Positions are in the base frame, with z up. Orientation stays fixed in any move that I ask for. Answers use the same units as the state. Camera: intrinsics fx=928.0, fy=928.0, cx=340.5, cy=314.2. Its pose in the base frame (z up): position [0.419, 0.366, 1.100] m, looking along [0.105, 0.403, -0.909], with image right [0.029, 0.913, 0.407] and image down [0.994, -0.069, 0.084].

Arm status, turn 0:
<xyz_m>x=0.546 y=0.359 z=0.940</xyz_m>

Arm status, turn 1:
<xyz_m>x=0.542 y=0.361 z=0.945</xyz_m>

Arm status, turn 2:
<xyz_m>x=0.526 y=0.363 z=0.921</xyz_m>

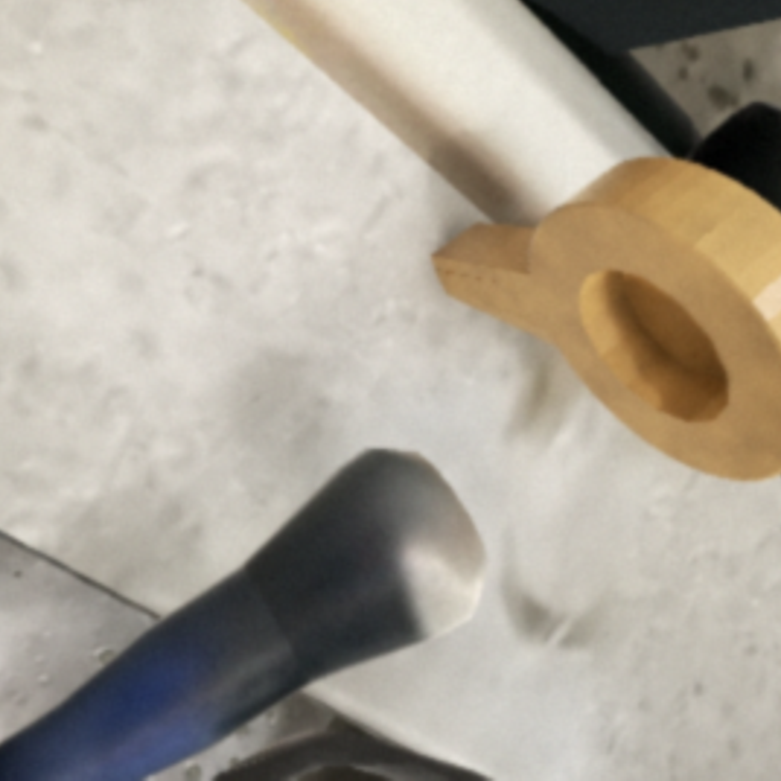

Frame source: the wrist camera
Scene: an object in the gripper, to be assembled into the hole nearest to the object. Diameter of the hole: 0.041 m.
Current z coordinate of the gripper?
0.921
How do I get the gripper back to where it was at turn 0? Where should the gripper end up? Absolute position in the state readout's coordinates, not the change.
x=0.546 y=0.359 z=0.940
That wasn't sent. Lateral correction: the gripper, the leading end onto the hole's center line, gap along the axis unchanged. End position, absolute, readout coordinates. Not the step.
x=0.524 y=0.362 z=0.926
